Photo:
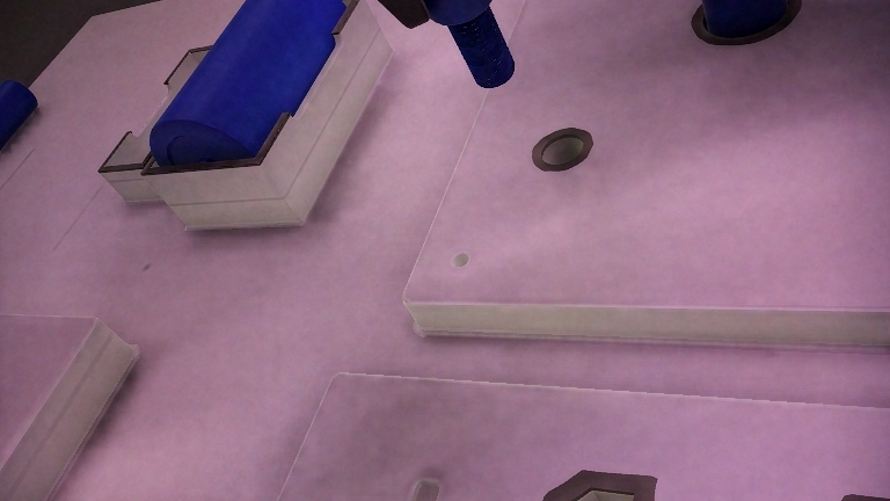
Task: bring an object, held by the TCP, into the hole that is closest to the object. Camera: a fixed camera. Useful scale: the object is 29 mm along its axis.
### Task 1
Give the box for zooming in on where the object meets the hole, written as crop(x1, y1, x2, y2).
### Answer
crop(400, 0, 670, 270)
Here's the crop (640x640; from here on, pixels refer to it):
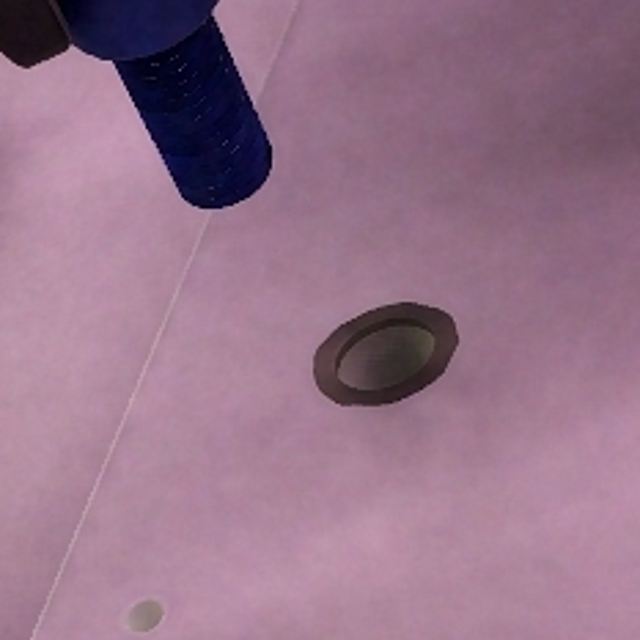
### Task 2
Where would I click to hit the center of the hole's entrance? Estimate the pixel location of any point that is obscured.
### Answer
[384, 353]
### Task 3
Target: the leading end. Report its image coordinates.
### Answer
[226, 172]
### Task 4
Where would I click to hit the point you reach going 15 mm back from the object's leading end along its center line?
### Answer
[169, 43]
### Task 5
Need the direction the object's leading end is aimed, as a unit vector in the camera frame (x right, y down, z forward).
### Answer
[0.33, 0.47, 0.82]
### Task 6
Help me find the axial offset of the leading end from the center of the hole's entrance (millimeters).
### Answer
20.4 mm
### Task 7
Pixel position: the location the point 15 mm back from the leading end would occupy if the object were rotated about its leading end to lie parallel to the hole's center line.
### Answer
[157, 17]
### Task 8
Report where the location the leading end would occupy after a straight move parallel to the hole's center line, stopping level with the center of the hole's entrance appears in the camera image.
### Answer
[307, 355]
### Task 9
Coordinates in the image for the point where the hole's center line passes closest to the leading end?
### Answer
[308, 165]
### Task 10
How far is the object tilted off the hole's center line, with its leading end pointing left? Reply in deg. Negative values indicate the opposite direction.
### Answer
0
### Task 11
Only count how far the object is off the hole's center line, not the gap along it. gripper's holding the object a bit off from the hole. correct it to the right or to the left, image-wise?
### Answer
to the right
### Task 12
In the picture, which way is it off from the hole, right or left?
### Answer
left
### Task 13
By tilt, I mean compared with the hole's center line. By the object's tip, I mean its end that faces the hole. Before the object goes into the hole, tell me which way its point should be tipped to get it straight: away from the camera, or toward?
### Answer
Toward
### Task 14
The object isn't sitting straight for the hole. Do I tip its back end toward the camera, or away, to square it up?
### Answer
Away
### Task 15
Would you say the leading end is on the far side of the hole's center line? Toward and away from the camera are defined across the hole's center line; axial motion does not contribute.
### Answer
Yes
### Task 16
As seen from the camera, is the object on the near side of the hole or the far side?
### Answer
far
